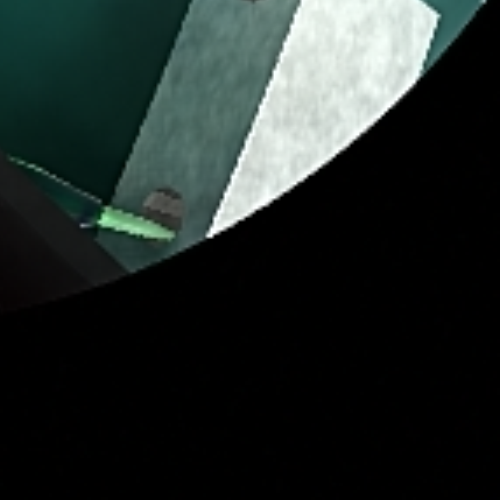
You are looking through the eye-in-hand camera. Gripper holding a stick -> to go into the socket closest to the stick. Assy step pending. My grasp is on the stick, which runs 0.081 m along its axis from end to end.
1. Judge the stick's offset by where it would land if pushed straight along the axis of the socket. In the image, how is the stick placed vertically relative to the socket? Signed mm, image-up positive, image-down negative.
-1.8 mm
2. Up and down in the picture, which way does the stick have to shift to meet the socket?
Up
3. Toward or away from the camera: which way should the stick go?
Away from the camera
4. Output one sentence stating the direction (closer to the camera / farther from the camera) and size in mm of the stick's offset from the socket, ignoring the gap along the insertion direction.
The stick is 4.8 mm closer to the camera.
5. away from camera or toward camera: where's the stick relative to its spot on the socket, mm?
toward camera, 4.8 mm
